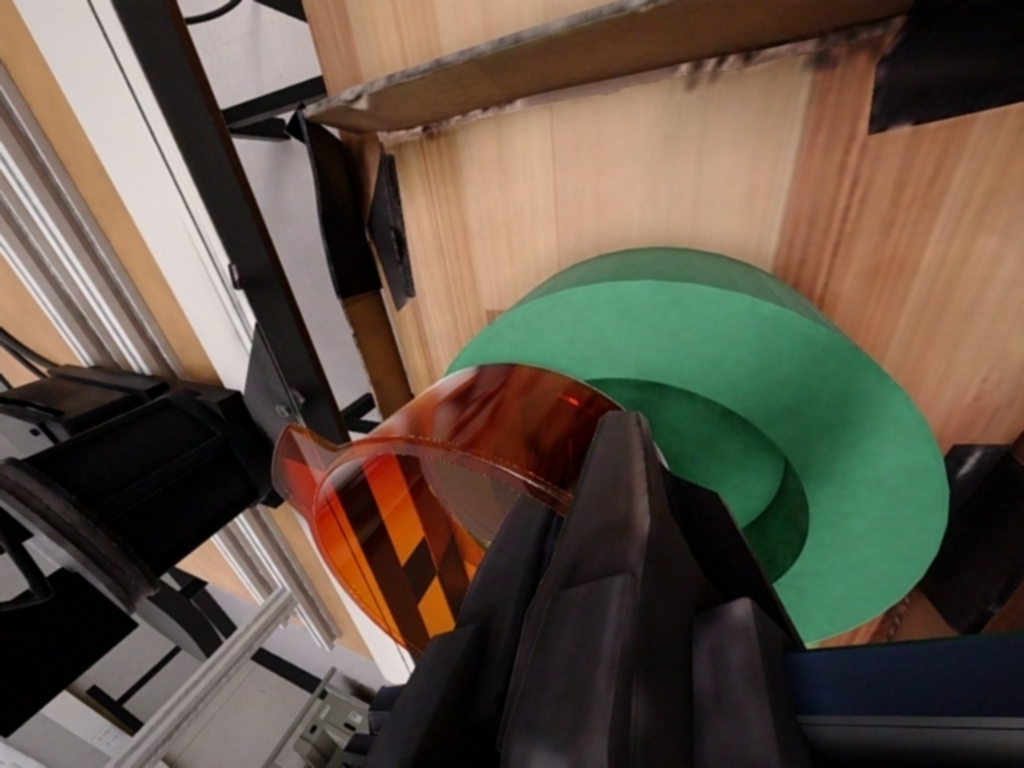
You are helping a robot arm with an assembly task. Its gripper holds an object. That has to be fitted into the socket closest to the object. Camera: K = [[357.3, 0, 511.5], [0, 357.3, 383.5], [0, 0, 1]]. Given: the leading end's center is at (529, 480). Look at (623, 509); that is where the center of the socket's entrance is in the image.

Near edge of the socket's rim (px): (676, 386)
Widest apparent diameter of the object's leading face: 273 px
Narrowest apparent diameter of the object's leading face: 189 px
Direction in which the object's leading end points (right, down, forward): [0.36, -0.47, 0.81]
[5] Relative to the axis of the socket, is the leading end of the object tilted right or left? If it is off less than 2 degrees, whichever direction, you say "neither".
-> neither
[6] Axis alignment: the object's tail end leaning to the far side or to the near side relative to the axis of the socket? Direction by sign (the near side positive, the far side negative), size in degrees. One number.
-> 0
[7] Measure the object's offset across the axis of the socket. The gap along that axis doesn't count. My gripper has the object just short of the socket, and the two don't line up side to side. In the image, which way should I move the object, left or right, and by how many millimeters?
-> Right, 27.2 mm
